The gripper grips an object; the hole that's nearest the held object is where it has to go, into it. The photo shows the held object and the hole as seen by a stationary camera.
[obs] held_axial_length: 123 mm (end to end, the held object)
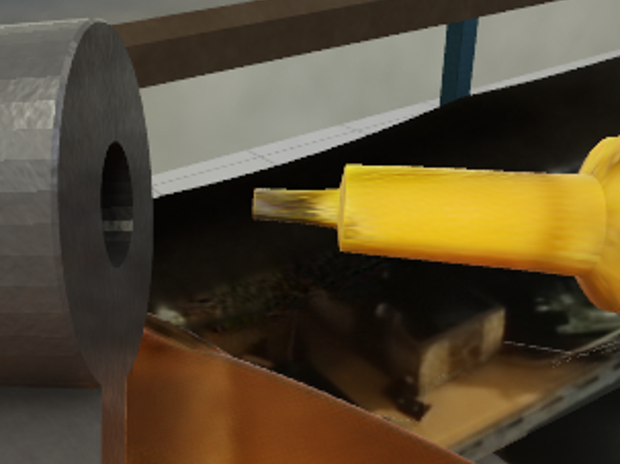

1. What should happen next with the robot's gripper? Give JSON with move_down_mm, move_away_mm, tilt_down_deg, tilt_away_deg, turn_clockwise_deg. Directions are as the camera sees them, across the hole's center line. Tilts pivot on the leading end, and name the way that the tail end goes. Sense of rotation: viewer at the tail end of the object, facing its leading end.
{"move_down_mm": -0.2, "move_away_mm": 0.2, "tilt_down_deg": -5, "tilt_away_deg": 3, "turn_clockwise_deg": 0}
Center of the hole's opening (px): (118, 205)
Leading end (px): (254, 203)
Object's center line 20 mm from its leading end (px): (417, 212)
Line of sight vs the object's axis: 85°
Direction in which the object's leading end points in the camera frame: [-0.97, -0.06, 0.24]
